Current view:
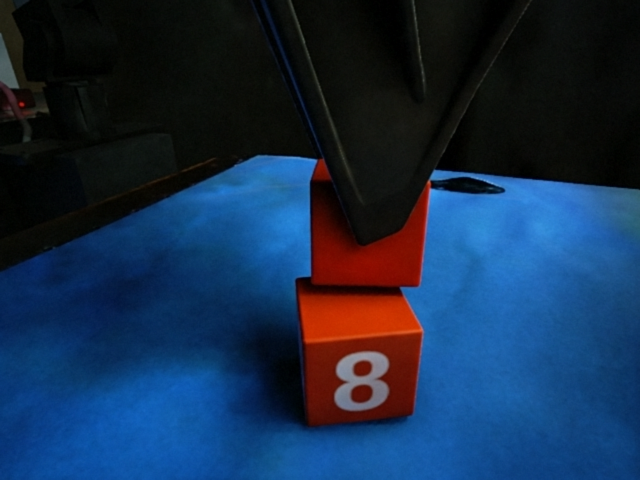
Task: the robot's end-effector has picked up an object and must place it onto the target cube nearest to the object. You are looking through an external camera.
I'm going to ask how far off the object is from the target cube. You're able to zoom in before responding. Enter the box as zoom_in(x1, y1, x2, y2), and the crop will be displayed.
zoom_in(200, 150, 410, 360)
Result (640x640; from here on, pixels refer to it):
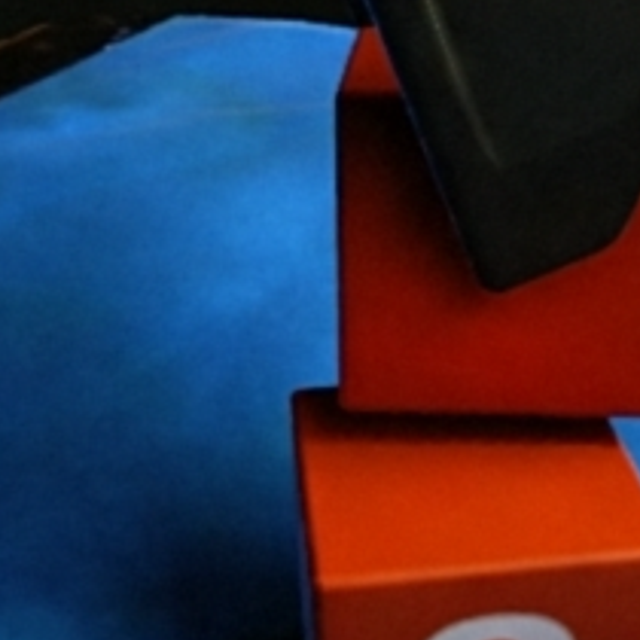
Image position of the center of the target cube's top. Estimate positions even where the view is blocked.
[464, 457]
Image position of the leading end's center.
[496, 347]
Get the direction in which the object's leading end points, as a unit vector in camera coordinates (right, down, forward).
[0.00, 0.93, 0.37]
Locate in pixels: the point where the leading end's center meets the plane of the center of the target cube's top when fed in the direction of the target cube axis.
[495, 363]
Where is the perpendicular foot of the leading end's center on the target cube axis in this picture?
[465, 440]
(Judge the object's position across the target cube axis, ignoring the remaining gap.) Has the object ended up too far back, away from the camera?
Yes
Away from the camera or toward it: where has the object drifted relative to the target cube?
Away from it
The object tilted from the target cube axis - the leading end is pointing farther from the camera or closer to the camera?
closer
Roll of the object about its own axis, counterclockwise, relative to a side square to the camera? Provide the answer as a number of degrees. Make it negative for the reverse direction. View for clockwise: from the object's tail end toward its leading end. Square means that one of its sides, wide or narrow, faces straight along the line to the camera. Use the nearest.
+3.4
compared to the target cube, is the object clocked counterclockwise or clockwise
clockwise
